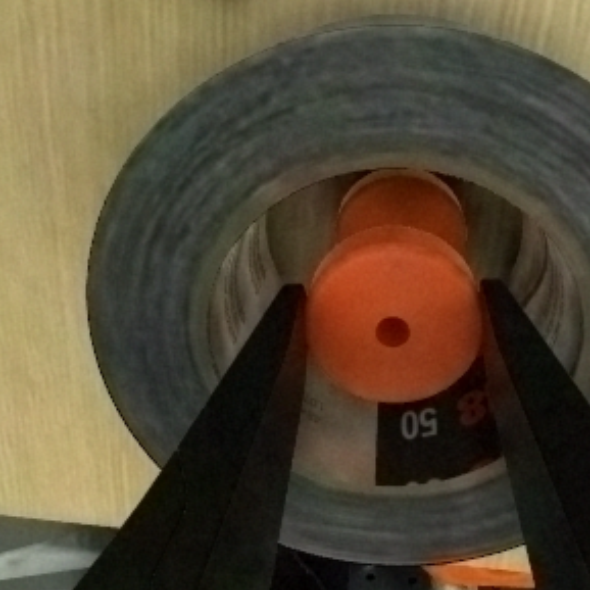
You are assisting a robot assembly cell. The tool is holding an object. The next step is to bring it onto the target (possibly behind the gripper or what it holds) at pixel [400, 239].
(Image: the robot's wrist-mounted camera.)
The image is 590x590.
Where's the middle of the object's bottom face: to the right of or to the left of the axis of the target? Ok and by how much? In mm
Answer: 2.1 mm left
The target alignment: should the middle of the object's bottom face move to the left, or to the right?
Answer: Right
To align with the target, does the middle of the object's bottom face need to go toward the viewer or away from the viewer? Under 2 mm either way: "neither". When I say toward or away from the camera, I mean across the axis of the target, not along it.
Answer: neither
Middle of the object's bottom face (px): x=393, y=300
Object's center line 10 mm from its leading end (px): x=393, y=328
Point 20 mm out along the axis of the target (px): x=401, y=281
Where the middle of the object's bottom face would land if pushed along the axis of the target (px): x=392, y=239
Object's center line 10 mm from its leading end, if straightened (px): x=393, y=331
